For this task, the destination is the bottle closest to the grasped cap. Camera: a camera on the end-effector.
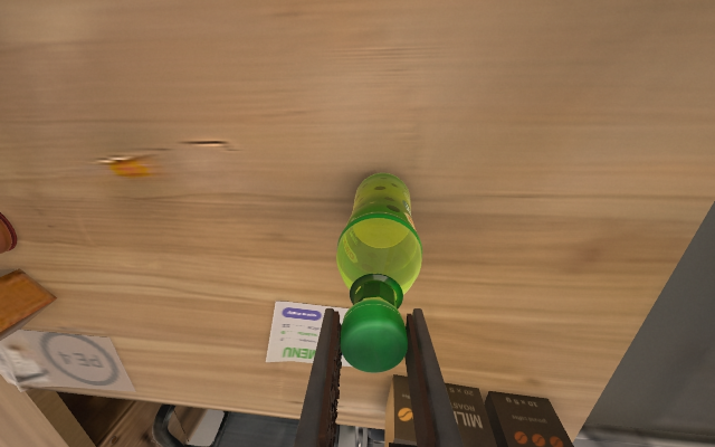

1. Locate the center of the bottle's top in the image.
[374, 312]

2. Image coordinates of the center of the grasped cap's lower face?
[372, 324]

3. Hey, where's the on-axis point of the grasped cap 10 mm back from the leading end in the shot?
[373, 340]

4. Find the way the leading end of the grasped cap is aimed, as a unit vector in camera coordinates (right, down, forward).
[0.02, -0.33, 0.94]

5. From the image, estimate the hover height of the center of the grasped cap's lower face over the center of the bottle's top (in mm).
18

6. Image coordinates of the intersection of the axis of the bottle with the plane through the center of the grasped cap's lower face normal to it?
[373, 337]

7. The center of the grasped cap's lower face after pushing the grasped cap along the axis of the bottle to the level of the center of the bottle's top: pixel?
[374, 299]

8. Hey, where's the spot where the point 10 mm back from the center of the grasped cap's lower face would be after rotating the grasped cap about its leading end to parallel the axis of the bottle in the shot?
[371, 341]

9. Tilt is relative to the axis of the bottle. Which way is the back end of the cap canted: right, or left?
It's canted right.

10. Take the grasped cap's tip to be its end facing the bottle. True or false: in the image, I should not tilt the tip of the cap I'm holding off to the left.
True

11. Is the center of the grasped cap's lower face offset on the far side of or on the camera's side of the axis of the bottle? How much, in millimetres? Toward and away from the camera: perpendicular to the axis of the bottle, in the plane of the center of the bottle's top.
9 mm to the camera's side

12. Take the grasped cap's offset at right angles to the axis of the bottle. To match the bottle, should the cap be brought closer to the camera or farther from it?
Farther

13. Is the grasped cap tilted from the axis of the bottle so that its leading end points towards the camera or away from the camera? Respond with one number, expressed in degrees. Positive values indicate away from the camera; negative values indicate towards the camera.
+5

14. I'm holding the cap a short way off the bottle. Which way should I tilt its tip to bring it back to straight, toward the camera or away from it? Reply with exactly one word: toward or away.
toward
